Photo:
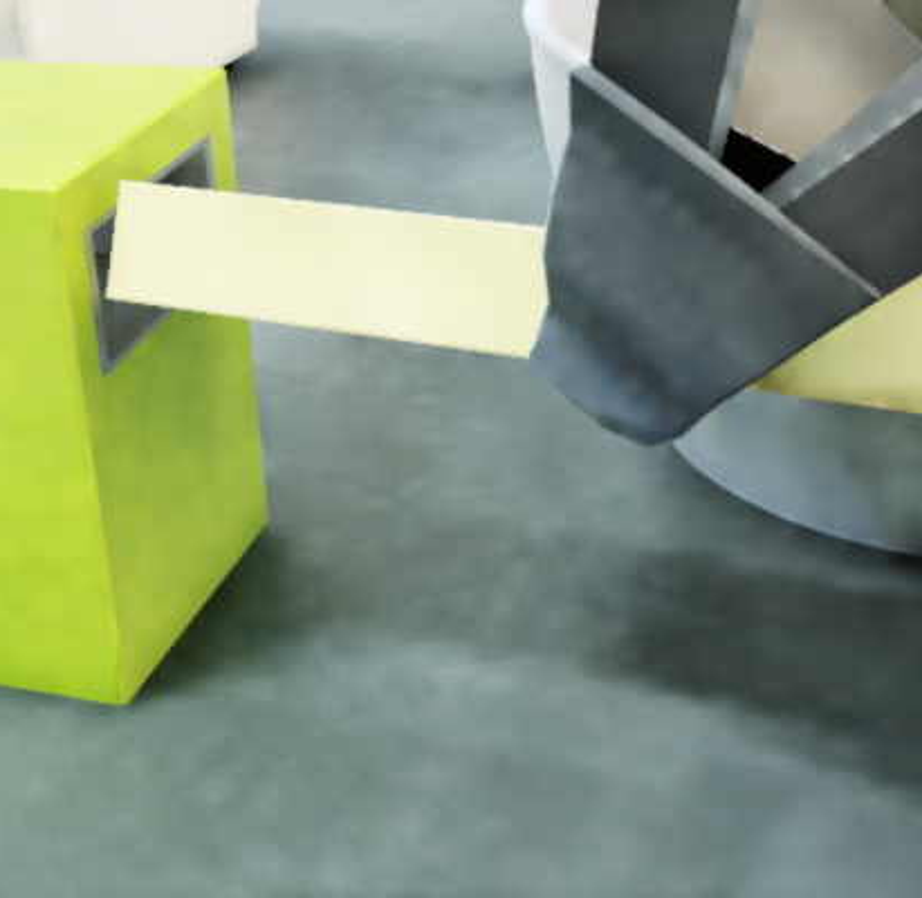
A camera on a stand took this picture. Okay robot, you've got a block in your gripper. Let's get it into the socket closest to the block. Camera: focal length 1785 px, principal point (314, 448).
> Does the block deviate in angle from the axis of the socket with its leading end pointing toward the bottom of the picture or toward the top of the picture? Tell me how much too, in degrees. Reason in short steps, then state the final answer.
Leading end at (169, 248)
50 mm back along its center line: (651, 309)
If it were straight, that would be at (661, 284)
The difference has a component of 26.1 px toward the bottom of the picture
At about 11.04 px/mm, that's 26.1 / 11.04 = 2.4 mm
Its tail end leans asin(2.4 / 50) = 3° that way, so its leading end points toward the top of the picture
Answer: 3° up
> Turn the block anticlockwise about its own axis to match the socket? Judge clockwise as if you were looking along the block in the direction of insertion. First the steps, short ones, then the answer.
Across its leading end, its midline runs from (162, 303) to (176, 193)
Matched to the socket, that would run from (174, 299) to (164, 196)
So it's rolled about 25° clockwise
Answer: yes
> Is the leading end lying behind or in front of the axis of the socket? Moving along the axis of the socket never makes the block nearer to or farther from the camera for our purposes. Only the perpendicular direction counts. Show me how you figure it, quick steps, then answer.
Leading end at (169, 248), socket at (158, 250)
Gap along the axis ≈ 3.4 mm
Pushed straight in, it lands at (139, 246)
Its miss has a component of 19.5 px toward the viewer
Scale that way ≈ 4.26 px/mm
Offset = 19.5 / 4.26 = 4.6 mm
Answer: in front
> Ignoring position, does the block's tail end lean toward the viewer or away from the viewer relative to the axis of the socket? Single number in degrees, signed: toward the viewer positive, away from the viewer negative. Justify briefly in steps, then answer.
If it were straight, the block would be seen about 65° from end-on
It's seen about 61° from end-on
Its tail end leans 65 - 61 = 4° toward the viewer, so its leading end points away from the viewer
Answer: 4
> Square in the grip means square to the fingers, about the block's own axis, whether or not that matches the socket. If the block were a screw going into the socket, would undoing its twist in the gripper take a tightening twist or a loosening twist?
It would take a loosening twist of 28 degrees.
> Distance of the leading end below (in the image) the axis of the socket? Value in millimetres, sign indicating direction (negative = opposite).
-0.2
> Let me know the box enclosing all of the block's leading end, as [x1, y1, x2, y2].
[100, 179, 230, 309]
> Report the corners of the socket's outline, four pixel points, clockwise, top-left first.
(91, 233), (204, 145), (216, 264), (108, 363)
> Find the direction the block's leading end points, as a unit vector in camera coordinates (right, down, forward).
[-0.90, -0.16, 0.40]
